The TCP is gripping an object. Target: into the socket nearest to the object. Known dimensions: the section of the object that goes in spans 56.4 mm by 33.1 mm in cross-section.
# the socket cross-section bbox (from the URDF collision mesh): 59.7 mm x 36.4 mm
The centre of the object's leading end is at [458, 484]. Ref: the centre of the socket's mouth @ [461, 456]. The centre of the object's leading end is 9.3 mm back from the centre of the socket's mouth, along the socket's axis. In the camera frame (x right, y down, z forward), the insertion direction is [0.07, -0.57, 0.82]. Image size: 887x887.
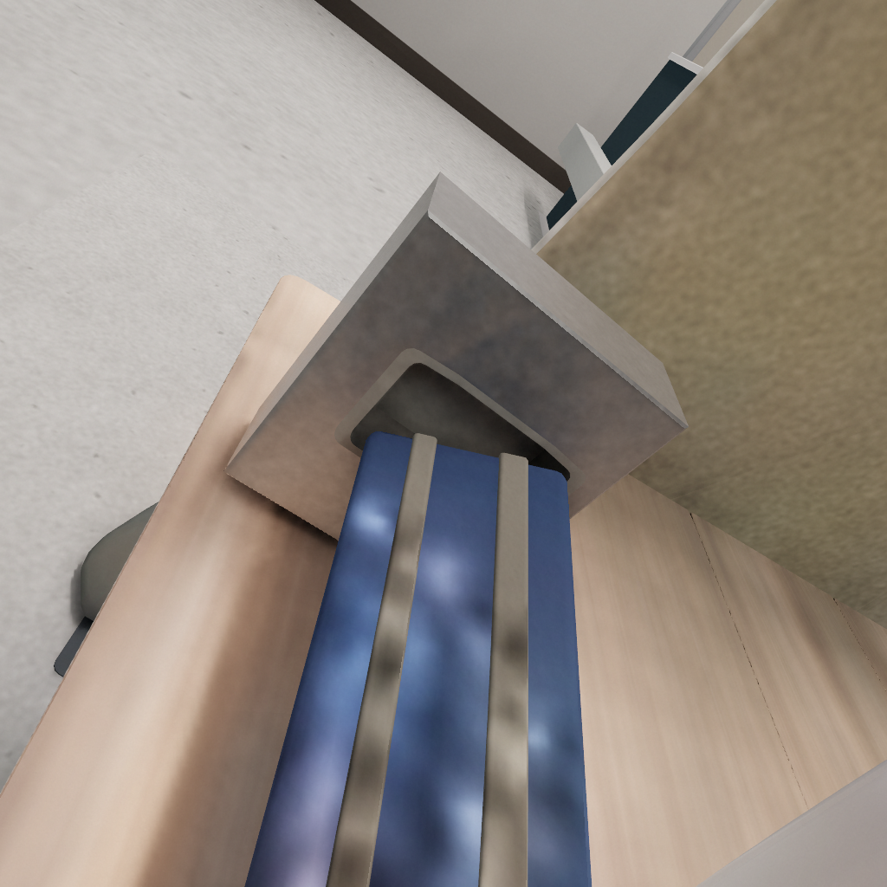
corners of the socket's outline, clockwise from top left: [419, 355], [577, 473], [496, 539], [344, 438]
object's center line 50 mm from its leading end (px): [441, 637]
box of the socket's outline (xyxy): [344, 355, 577, 539]
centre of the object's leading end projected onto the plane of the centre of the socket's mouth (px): [459, 464]
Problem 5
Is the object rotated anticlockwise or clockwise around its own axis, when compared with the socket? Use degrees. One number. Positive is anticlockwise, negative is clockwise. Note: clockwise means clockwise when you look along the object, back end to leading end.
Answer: 26
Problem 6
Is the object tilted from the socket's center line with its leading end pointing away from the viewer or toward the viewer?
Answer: toward
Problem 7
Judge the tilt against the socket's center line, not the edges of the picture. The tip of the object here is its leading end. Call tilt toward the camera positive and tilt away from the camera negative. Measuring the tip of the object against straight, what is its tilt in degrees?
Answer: +7°
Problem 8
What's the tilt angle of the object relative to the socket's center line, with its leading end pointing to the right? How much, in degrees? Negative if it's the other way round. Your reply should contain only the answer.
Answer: 1
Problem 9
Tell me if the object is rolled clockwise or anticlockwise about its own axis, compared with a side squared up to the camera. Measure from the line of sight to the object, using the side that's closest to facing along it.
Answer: clockwise
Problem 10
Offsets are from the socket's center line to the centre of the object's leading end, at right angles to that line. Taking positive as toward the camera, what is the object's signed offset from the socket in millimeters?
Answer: -3.2 mm
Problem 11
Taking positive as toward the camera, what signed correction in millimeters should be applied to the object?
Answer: +3.2 mm
